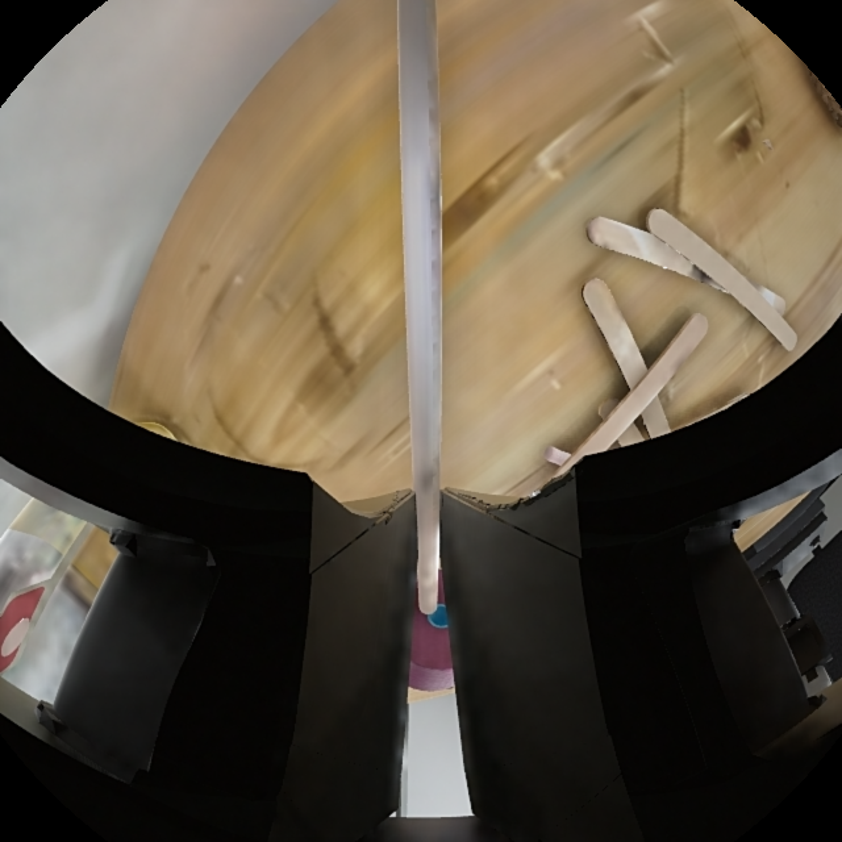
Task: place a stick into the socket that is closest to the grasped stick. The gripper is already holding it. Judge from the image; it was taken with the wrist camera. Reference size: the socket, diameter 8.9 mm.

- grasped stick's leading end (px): (428, 607)
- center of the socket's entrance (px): (441, 615)
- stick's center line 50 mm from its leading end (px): (427, 527)
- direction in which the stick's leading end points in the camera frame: [0.02, 0.84, 0.54]
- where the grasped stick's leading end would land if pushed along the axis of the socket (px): (427, 609)
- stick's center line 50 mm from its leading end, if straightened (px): (451, 528)

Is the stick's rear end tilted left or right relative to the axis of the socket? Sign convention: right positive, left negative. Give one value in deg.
-8

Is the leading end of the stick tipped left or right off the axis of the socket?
right
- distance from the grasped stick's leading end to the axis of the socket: 6.0 mm
